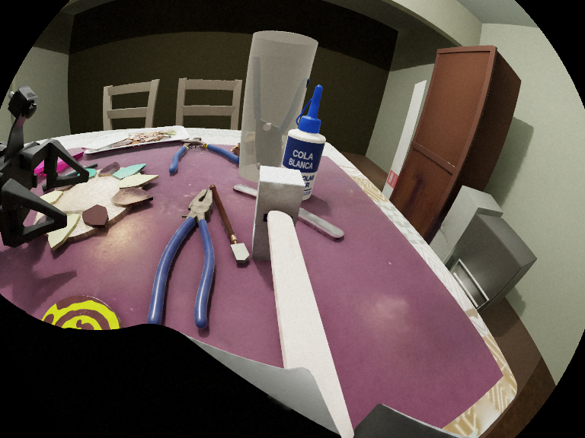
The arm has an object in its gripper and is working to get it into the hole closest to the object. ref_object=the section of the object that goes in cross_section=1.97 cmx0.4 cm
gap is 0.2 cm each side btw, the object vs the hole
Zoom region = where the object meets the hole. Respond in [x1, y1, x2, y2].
[200, 150, 340, 290]
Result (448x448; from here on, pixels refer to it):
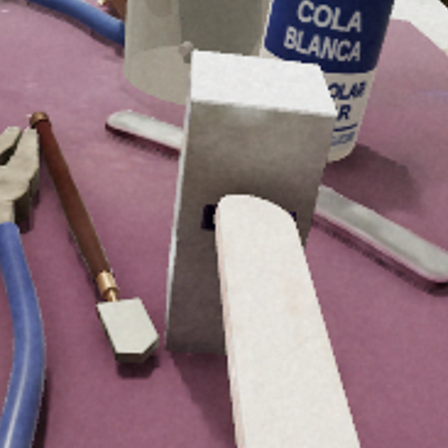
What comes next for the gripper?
Swing the object's back end 6° away from the camera, pivoting on its leading end. Turn it 10° counterclockwise, as seen from its back end. Shift the object 12.1 mm away from the camera. Then slide it straight in.
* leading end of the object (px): x=251, y=203
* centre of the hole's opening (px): x=248, y=220
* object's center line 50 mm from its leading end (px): x=274, y=324
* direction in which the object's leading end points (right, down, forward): [-0.14, -0.49, 0.86]
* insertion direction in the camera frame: [-0.12, -0.58, 0.81]
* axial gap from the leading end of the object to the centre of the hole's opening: 9.4 mm
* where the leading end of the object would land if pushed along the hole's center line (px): x=249, y=183
